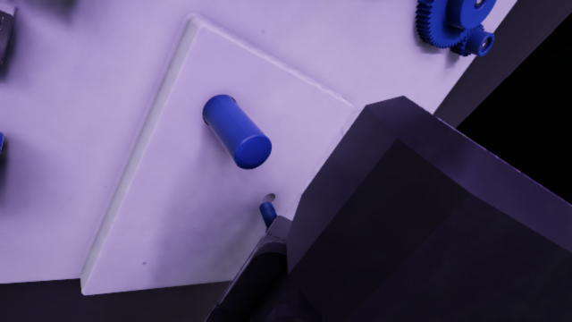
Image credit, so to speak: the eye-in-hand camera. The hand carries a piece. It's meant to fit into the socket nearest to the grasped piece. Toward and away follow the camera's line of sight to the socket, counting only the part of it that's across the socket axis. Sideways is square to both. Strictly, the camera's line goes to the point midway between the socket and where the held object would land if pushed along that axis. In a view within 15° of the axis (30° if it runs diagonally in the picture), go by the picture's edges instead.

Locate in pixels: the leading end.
[265, 206]

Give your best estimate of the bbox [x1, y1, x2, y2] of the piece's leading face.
[259, 201, 272, 211]

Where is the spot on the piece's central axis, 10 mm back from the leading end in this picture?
[270, 217]

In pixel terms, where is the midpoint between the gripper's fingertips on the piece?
[277, 227]

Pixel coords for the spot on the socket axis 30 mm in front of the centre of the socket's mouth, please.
[294, 232]

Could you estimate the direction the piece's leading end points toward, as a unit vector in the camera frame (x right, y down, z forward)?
[-0.34, -0.54, 0.77]

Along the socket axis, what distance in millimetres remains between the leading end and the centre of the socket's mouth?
7.0 mm

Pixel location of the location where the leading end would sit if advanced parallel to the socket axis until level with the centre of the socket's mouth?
[260, 199]

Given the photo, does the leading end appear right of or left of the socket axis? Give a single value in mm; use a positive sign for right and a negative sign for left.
-4.2

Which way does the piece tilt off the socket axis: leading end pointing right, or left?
Right

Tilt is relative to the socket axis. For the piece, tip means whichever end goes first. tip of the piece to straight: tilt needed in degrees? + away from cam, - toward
-8°

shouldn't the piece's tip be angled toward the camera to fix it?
yes

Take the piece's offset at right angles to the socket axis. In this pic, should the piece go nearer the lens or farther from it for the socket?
Farther

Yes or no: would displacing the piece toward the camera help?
No
